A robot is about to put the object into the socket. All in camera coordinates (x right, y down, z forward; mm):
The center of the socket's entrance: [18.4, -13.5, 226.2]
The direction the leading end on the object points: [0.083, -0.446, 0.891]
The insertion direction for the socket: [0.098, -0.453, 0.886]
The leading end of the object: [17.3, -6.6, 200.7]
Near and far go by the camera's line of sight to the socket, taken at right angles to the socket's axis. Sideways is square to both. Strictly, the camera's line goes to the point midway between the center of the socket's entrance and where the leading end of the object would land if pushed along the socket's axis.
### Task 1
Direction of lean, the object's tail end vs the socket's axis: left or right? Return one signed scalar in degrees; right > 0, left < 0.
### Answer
1
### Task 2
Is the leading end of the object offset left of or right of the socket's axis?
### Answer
right
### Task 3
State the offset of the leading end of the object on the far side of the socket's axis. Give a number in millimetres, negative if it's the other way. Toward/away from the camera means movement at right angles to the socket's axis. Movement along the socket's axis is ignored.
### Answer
-5.4
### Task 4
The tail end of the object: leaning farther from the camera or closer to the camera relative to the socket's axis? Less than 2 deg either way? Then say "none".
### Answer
none
